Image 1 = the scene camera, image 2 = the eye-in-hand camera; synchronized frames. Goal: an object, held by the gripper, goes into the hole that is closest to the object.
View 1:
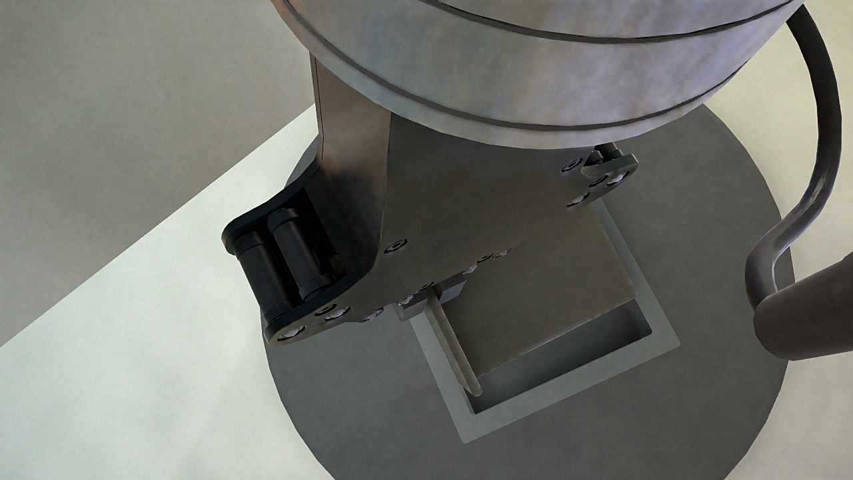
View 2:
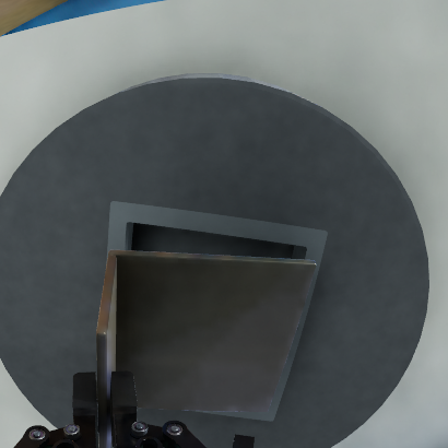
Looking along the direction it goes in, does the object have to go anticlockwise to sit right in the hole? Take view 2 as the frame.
No
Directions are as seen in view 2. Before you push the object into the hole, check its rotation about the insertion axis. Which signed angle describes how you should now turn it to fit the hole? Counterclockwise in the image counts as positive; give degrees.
-2.1°
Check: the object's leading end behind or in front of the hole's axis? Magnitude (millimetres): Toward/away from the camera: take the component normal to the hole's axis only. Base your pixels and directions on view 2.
9 mm in front
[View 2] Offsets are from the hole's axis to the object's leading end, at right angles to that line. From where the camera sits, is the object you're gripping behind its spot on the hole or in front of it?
In front
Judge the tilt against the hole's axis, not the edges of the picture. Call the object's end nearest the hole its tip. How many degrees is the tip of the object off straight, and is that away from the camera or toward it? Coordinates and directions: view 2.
11.6°, toward the camera
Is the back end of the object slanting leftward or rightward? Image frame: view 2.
It slants rightward.
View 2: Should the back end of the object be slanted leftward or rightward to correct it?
It should be slanted leftward.
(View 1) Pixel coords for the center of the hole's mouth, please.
(513, 274)
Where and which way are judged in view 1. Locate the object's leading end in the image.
(498, 237)
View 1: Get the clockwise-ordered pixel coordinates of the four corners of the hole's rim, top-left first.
(385, 220), (551, 143), (653, 333), (471, 416)
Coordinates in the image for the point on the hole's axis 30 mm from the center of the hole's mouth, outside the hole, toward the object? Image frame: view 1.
(512, 257)
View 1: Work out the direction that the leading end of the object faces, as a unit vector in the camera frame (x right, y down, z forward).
[-0.05, 0.12, 0.99]
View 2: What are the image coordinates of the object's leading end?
(201, 340)
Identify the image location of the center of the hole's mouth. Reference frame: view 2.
(202, 323)
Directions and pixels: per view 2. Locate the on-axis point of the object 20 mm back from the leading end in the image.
(203, 381)
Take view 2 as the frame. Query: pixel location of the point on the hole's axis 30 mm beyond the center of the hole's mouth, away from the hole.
(200, 364)
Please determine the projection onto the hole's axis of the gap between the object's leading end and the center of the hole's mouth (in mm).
28
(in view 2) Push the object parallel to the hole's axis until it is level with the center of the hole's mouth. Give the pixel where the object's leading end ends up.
(203, 305)
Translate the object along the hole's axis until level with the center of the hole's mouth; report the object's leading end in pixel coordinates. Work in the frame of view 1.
(500, 254)
